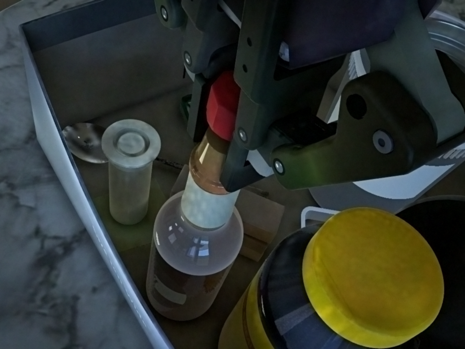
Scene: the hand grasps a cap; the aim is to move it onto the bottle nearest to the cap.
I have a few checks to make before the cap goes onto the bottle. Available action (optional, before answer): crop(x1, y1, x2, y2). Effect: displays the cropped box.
crop(170, 70, 280, 180)
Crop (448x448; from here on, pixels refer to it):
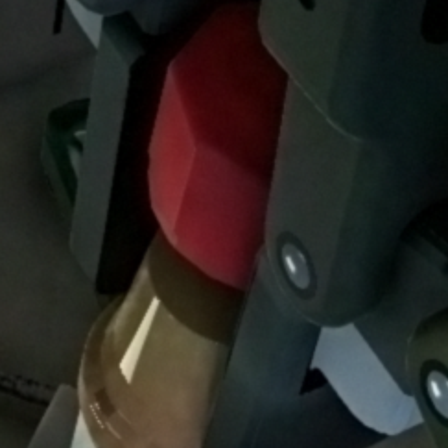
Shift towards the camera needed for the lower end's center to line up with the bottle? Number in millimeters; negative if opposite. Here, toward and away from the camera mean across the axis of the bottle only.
3
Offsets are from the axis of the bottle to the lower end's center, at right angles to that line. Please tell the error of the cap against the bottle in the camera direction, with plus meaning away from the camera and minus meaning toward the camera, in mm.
+3 mm
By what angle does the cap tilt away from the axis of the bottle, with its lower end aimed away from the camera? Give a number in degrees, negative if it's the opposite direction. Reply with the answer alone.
-1
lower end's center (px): [270, 197]
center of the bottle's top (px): [240, 271]
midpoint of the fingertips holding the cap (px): [235, 341]
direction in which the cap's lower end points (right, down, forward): [-0.21, 0.53, 0.82]
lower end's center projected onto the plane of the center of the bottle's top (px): [253, 249]
